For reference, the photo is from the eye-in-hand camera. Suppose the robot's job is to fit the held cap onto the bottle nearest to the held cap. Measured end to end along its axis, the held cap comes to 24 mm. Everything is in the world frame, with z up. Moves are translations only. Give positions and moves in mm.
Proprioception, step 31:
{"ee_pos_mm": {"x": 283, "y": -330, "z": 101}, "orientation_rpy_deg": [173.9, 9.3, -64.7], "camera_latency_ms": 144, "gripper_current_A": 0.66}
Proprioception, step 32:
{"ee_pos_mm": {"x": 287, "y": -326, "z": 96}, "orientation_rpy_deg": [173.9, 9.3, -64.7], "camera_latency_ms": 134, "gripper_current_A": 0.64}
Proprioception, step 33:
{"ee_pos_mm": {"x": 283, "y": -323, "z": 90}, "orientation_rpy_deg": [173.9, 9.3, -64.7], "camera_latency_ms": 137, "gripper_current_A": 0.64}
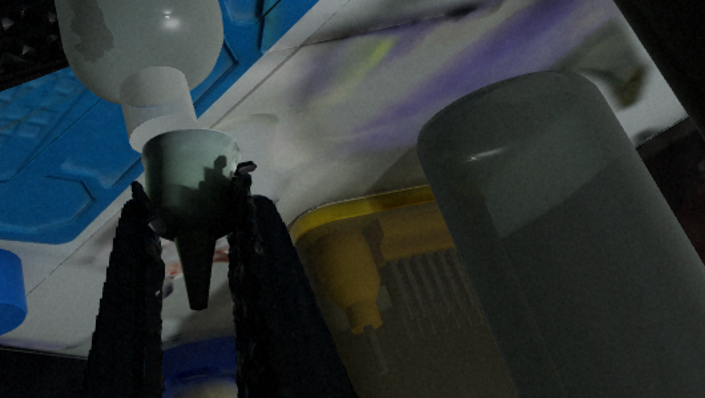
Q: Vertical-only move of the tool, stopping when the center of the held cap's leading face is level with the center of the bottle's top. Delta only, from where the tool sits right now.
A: {"x": 0, "y": 0, "z": -4}
